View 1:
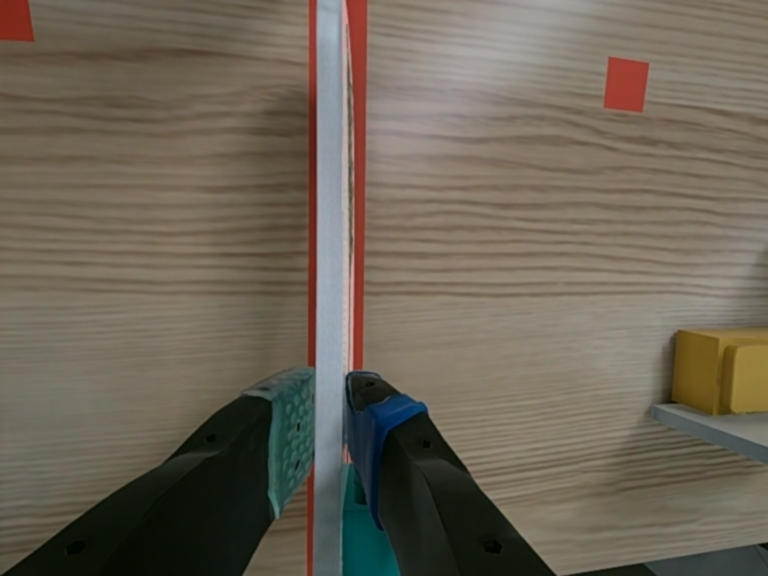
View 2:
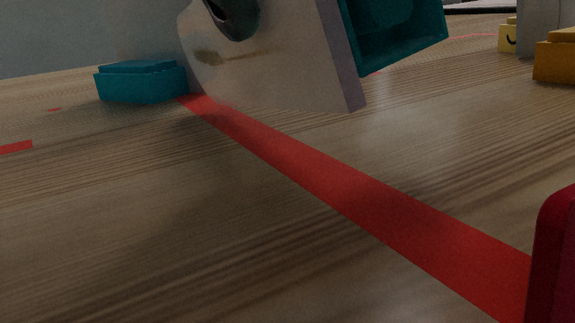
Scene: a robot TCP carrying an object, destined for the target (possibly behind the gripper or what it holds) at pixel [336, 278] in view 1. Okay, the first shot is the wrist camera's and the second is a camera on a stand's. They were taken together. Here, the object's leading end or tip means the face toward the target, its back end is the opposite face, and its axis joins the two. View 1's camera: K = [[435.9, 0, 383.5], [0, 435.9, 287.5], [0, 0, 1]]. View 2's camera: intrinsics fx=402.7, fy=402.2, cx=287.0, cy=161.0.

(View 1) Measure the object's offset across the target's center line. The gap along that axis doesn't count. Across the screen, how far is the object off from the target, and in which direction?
1.1 mm to the right
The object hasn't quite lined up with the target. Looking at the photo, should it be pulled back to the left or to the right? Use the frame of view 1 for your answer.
It should be pulled back to the left.
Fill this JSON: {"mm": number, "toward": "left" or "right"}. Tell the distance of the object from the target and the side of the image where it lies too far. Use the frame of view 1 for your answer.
{"mm": 1.1, "toward": "right"}
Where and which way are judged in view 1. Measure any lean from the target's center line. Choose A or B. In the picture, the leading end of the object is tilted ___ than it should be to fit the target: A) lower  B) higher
A
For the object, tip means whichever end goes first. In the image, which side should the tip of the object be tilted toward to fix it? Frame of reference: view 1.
Left
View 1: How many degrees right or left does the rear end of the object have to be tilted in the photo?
10° right.
